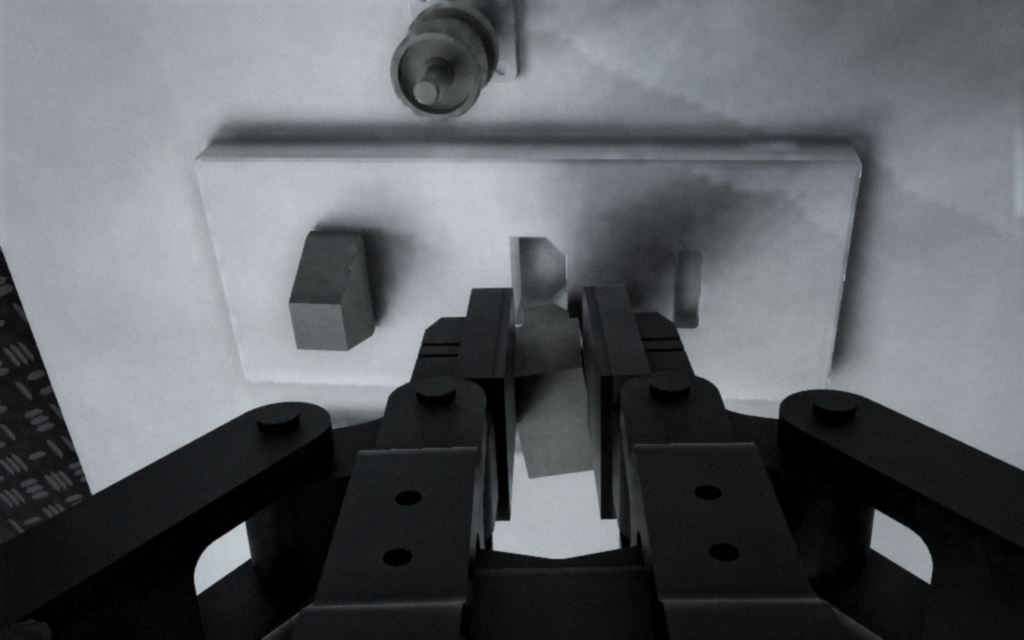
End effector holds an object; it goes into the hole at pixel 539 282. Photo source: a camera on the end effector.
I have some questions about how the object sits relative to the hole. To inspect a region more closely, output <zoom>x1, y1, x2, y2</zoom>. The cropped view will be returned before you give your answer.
<zoom>410, 170, 770, 530</zoom>
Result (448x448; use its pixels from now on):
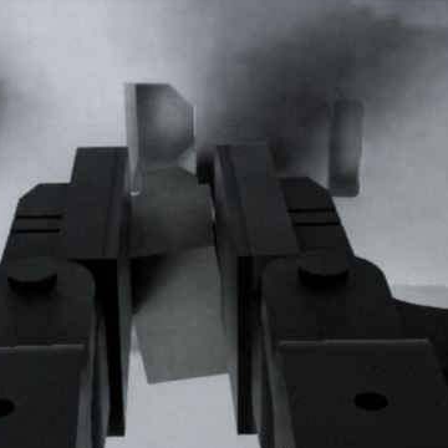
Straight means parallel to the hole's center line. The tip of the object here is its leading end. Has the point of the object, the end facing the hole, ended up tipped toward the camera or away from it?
Away from it
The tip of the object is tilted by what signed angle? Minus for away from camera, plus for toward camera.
-2.6°
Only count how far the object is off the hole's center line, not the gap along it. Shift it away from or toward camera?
Toward
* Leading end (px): [176, 214]
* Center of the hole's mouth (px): [160, 140]
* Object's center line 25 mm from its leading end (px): [179, 313]
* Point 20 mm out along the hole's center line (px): [145, 213]
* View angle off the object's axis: 31.9°
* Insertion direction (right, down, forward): [0.13, -0.53, 0.84]
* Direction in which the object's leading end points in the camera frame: [0.02, -0.51, 0.86]
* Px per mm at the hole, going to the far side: 5.8
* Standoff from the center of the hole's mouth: 3.1 mm
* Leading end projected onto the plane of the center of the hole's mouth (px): [177, 203]
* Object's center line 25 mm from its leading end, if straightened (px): [159, 317]
